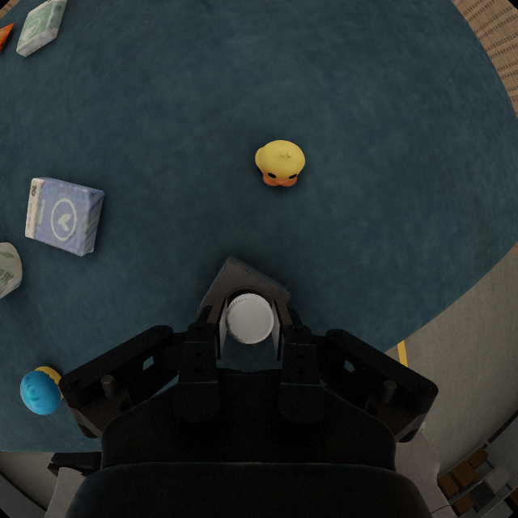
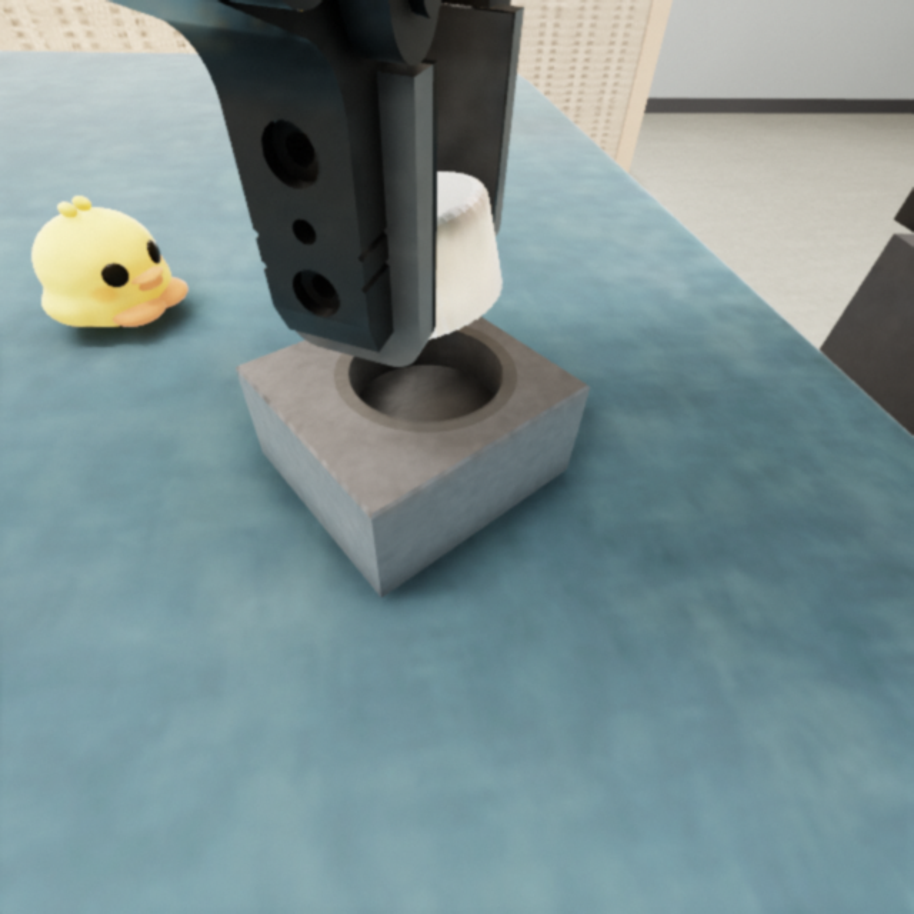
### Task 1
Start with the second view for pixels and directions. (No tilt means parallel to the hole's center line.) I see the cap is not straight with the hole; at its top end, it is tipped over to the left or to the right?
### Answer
It is tipped to the left.
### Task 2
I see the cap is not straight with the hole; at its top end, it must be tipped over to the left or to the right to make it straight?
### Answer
It must be tipped to the right.
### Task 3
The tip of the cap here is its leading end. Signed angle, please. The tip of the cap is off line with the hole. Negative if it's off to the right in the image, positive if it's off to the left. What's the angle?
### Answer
-13.0°
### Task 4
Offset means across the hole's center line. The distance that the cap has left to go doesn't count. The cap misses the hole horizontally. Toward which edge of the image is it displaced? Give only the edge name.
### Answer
left
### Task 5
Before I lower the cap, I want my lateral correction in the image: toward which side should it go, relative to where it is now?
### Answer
The right.
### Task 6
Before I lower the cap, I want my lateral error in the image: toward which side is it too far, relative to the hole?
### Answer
The left.
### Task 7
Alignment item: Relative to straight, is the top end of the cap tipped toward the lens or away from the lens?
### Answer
The top end is tipped 2.8° away from the lens.
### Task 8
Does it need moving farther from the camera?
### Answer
No.
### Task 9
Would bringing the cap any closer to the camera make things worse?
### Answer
No
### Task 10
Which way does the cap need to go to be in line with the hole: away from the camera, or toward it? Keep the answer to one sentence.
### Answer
It needs to go toward the camera.
